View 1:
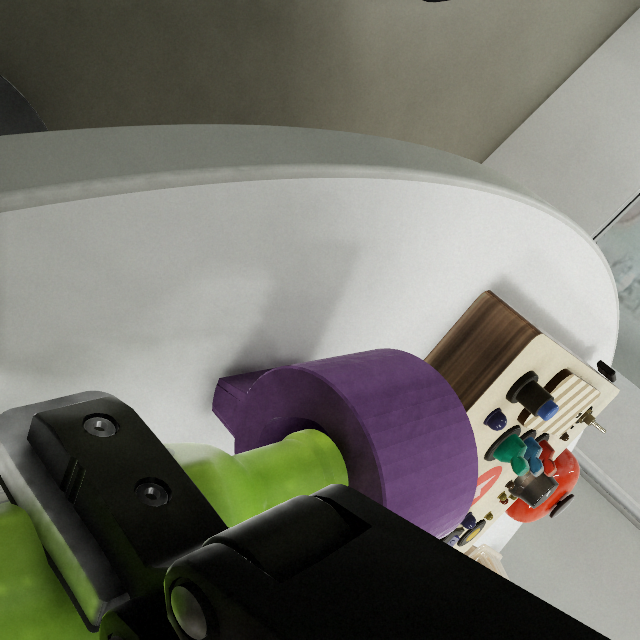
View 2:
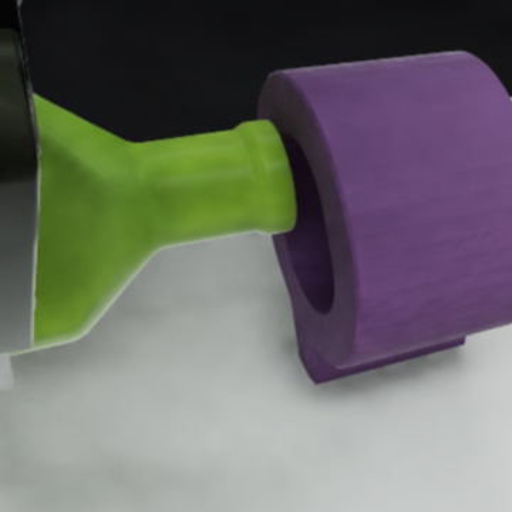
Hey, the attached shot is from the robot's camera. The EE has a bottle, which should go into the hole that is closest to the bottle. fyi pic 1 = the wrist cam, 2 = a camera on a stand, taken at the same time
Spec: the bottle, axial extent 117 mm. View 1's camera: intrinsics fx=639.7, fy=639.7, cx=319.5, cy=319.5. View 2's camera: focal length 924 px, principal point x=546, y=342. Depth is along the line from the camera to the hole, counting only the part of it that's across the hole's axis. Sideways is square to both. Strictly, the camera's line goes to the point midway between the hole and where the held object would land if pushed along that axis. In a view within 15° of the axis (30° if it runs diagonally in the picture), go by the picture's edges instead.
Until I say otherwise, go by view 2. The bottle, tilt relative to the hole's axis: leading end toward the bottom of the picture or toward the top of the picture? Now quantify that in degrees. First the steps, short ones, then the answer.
Leading end at x=279, y=175
30 mm back along its center line: x=109, y=203
If it were straight, that would be at x=109, y=203
The difference has a component of 0.5 px toward the bottom of the picture
At about 5.89 px/mm, that's 0.5 / 5.89 = 0.1 mm
Its rear end leans asin(0.1 / 30) = 0° that way
Answer: 0°

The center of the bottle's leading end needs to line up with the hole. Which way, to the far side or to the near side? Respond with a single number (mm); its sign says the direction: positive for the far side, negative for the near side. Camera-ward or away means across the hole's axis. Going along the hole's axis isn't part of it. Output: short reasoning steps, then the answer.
View 2: leading end at x=279, y=175, hole at x=302, y=225
View 1: leading end at x=318, y=472, hole at x=299, y=477
Let g be the gap along the axis, d the offset away from view 2's camera, and s the offset downward in view 2
s ≈ -9.9 mm
In view 2 it looks 2.1 mm out along the axis: 0.97 g + 0.25 d + 0.01 s = 2.1
In view 1 it looks 0.2 mm across the axis (down is positive): -0.99 d - 0.17 s = 0.2
Solving: g = 1.9 mm, d = 1.5 mm
Answer: -1.5

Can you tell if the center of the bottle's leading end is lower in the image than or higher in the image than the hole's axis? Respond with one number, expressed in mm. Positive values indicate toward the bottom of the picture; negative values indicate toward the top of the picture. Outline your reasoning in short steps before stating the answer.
Leading end at x=279, y=175, hole at x=302, y=225
Gap along the axis ≈ 1.9 mm
Pushed straight in, it lands at x=289, y=174
Its miss has a component of 52.8 px toward the top of the picture
Scale that way ≈ 5.35 px/mm
Offset = 52.8 / 5.35 = 9.9 mm
Answer: -9.9

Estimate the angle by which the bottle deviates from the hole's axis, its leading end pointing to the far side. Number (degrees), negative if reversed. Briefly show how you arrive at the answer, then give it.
If it were straight, the bottle would be seen about 76° from end-on
It's seen about 77° from end-on
Its rear end leans 77 - 76 = 1° to the far side, so its leading end points to the near side
Answer: -1
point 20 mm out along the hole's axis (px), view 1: x=234, y=500
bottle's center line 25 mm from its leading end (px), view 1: x=232, y=500
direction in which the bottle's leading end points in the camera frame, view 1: [0.73, -0.08, 0.68]
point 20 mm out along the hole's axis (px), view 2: x=194, y=245
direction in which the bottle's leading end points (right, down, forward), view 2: [0.86, -0.24, 0.44]
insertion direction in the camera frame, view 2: [0.86, -0.24, 0.45]
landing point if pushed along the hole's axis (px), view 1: x=323, y=470
